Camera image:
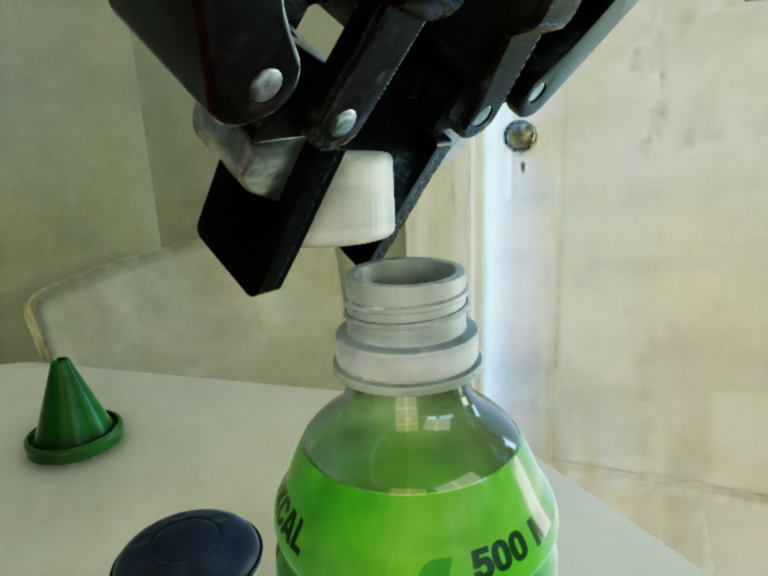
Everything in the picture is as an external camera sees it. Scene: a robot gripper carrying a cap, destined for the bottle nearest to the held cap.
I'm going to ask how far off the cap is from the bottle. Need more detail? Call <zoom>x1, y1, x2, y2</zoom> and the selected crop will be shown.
<zoom>160, 20, 620, 480</zoom>
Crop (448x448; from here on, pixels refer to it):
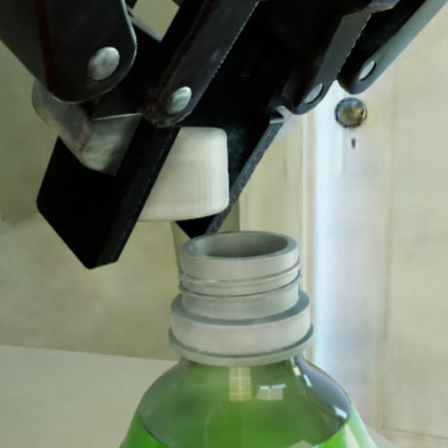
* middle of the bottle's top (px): [239, 243]
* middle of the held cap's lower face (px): [162, 209]
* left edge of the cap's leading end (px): [94, 212]
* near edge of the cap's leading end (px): [158, 223]
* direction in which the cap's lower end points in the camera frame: [0.03, 0.96, 0.26]
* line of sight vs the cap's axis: 79.7°
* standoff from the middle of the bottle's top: 6.8 mm
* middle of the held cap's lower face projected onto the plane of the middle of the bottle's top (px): [164, 239]
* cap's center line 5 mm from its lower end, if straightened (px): [160, 187]
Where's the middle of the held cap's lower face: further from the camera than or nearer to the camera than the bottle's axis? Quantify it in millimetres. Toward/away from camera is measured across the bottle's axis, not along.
7.2 mm further
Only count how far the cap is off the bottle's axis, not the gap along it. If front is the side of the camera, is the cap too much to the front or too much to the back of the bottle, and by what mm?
Too much to the back, 7.2 mm.
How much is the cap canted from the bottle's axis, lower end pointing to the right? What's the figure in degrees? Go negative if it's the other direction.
-0.7
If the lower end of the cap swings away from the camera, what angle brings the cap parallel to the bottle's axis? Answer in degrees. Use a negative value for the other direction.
0.9
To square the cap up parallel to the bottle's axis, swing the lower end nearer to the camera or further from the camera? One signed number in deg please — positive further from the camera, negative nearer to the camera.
0.9
